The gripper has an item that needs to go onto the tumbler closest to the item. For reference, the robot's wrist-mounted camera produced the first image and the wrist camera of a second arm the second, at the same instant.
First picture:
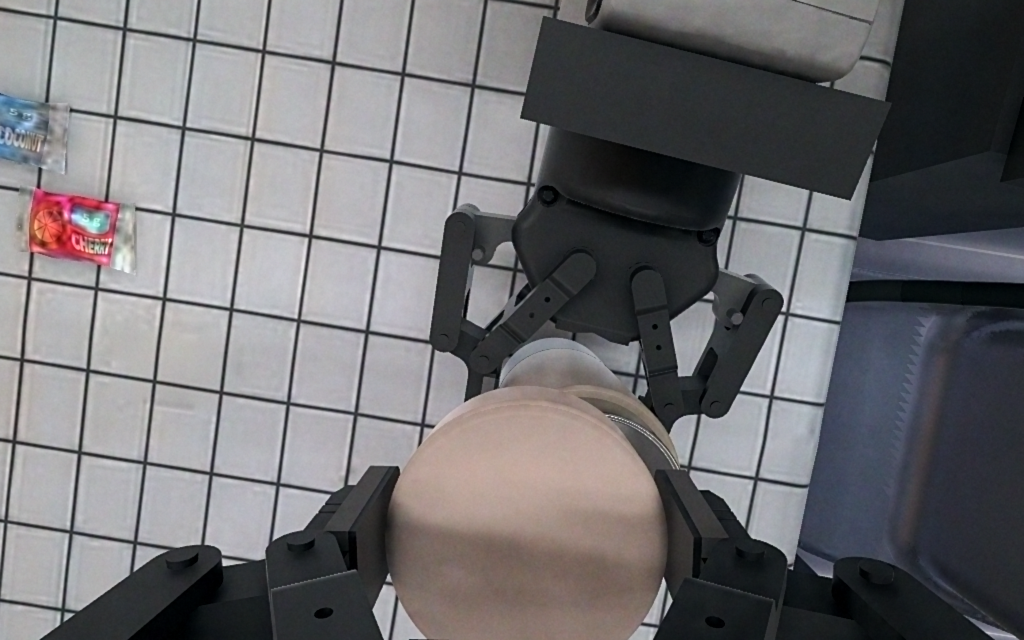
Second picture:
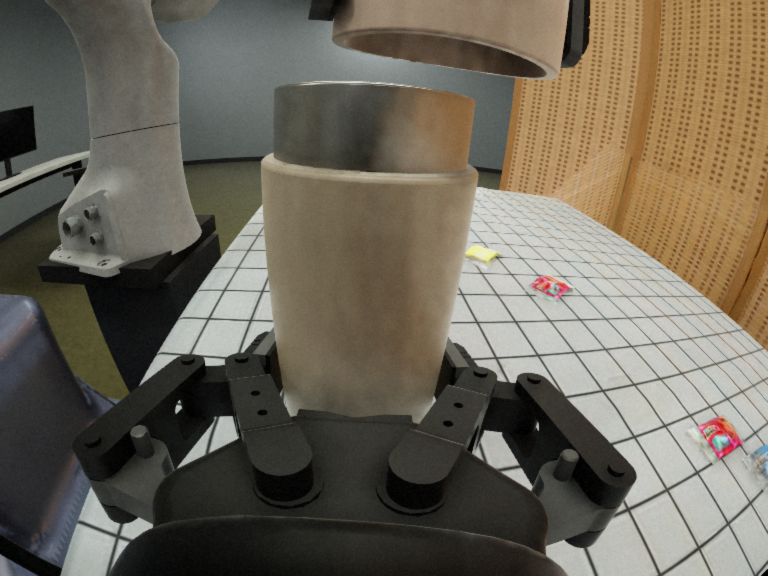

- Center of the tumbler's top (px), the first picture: (589, 509)
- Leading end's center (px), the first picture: (526, 505)
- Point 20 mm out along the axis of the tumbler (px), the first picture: (598, 539)
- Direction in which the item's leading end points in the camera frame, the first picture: [0.03, -0.02, 1.00]
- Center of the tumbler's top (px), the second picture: (375, 89)
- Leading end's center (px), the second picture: (445, 55)
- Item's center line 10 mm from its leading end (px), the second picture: (449, 23)
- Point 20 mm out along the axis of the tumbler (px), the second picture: (380, 24)
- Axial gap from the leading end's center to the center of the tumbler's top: 12.3 mm
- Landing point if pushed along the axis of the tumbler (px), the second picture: (441, 95)
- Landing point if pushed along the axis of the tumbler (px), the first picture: (525, 489)
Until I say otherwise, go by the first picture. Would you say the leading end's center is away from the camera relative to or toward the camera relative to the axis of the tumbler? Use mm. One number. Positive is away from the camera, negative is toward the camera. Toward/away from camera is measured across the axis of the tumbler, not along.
-8.8
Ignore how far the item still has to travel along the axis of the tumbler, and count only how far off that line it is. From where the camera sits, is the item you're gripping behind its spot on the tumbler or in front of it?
In front
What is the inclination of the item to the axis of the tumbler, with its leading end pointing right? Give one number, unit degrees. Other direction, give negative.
0.9
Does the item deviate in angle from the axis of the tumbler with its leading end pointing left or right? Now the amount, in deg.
0.9 degrees right
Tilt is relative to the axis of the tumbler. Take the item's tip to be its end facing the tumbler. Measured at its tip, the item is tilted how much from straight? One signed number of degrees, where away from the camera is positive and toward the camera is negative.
+3.0°
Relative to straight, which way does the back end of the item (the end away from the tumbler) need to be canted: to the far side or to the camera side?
Far side
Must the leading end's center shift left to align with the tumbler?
No
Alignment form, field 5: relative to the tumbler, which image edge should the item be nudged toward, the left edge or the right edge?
Right edge
